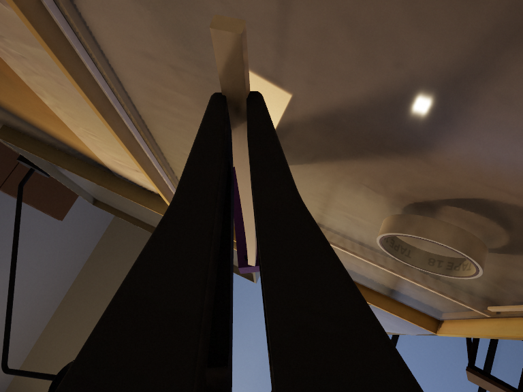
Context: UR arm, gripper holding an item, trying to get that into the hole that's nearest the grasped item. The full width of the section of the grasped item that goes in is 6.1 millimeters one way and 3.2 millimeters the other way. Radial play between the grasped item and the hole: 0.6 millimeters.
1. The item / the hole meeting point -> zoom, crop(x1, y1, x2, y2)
crop(220, 200, 320, 300)
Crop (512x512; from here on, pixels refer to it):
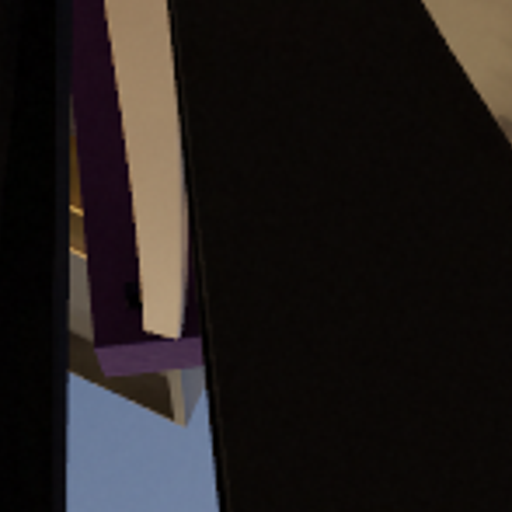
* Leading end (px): (163, 325)
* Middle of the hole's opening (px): (147, 293)
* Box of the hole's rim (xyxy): [123, 277, 171, 309]
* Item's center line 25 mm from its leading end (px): (160, 296)
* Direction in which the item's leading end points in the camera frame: [-0.01, 0.34, 0.94]
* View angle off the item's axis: 9.6 degrees
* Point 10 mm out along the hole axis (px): (145, 282)
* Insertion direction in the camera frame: [0.00, 0.33, 0.94]
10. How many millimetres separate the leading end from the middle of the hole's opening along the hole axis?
Hard to tell from nearly end-on: about 0 to 9 mm. A look from the side would help.
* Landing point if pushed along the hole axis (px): (164, 327)
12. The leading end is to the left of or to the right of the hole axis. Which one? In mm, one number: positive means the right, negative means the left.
2.7
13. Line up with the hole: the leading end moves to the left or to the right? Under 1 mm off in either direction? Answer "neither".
Left
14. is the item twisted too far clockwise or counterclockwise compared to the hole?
clockwise
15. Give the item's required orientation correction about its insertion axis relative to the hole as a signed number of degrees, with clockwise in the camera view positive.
-20.7°
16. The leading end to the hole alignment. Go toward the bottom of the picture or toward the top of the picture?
Up
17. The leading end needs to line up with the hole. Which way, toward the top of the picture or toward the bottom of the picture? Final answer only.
Up
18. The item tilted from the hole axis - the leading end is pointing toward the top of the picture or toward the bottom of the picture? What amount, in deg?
Down, 0.7 degrees
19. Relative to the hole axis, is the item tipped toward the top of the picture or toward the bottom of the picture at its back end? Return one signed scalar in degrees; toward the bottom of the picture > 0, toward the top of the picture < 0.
-0.7
